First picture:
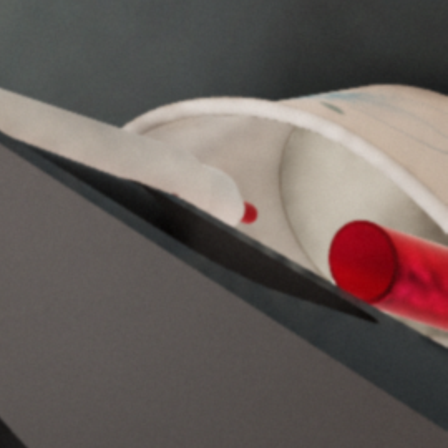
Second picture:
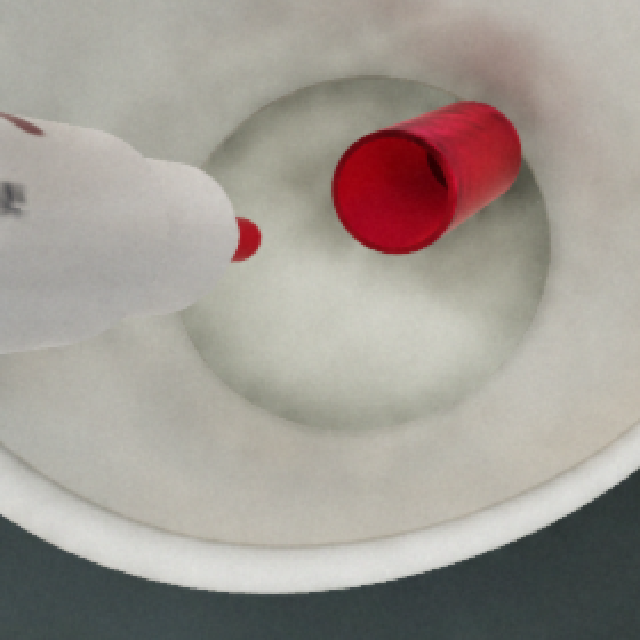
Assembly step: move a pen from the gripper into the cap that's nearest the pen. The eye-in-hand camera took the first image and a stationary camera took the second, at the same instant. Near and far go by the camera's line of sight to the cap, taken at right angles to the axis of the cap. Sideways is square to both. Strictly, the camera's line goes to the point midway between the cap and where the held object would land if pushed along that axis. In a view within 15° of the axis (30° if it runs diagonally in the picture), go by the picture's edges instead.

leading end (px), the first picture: (250, 214)
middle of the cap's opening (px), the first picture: (361, 261)
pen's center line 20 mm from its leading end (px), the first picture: (186, 194)
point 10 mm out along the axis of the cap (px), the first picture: (322, 248)
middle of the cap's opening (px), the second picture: (393, 193)
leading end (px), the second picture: (246, 240)
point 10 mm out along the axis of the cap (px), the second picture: (358, 211)
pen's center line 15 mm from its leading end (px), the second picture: (145, 237)
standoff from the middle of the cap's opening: 29.4 mm
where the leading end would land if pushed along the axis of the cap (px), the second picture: (377, 178)
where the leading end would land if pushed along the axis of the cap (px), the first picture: (370, 253)

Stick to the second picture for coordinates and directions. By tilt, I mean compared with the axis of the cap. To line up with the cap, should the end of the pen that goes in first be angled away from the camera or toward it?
toward

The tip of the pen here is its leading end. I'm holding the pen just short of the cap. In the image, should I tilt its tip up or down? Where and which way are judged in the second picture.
Up

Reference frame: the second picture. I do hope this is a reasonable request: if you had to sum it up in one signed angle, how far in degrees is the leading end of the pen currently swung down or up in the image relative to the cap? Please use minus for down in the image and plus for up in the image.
-13°

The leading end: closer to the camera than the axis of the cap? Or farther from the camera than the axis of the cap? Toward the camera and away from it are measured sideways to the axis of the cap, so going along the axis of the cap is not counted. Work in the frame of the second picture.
farther

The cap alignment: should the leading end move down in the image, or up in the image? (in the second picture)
down
